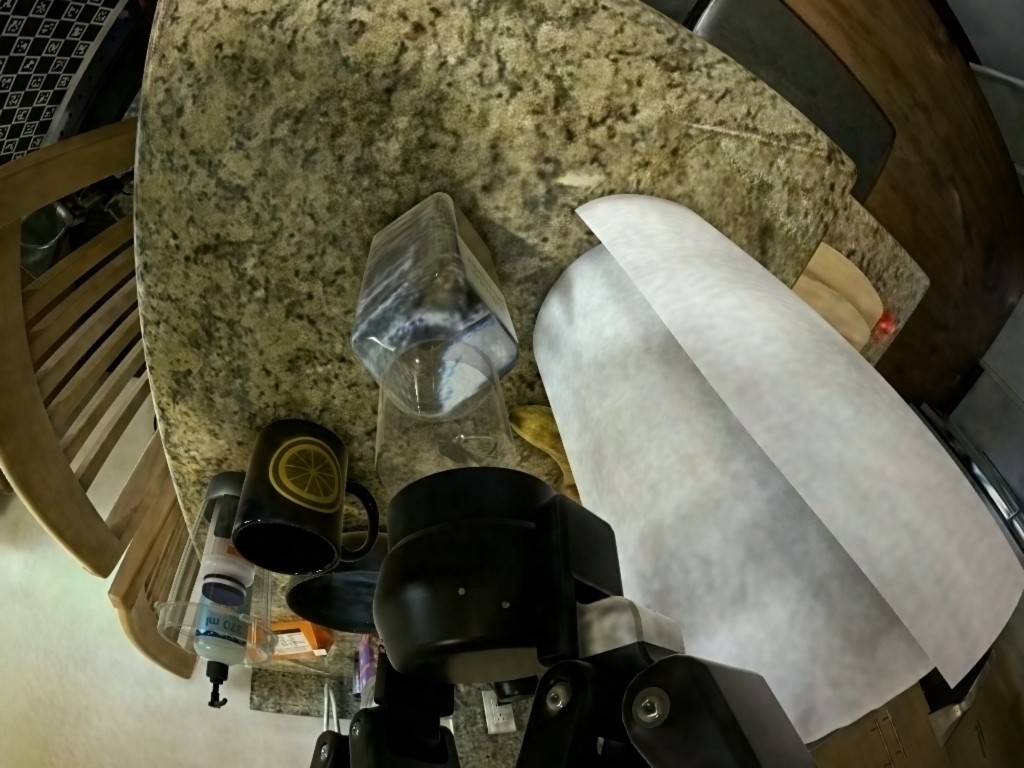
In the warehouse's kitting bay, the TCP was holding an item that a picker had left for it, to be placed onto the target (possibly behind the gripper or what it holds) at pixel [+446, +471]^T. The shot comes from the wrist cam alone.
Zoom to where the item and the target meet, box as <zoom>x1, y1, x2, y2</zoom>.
<zoom>230, 230, 700, 700</zoom>
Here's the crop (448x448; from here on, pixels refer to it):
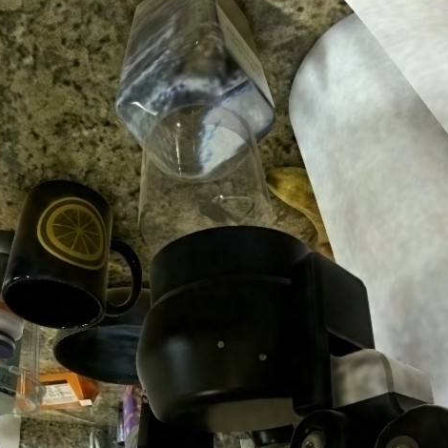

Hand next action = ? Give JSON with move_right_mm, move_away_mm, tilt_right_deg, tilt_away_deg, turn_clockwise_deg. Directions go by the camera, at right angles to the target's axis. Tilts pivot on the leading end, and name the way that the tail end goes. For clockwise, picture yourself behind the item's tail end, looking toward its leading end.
{"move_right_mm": -6.3, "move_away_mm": 3.8, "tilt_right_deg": 2, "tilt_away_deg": -2, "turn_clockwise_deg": 0}

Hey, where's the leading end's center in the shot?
x=232, y=274

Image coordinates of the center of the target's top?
x=206, y=230

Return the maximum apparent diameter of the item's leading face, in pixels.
165

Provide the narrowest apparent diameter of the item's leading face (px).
85

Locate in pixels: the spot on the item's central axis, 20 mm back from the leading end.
x=238, y=337

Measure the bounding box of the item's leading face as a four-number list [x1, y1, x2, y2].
[148, 224, 314, 310]

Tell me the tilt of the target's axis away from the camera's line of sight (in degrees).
51

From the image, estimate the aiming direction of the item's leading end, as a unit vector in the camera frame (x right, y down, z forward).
[-0.13, -0.68, 0.73]

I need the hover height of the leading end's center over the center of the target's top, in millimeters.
20.4

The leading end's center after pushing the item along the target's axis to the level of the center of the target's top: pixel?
x=224, y=220

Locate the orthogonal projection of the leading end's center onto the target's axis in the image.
x=211, y=283

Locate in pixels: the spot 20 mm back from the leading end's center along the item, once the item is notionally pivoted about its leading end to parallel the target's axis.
x=241, y=336
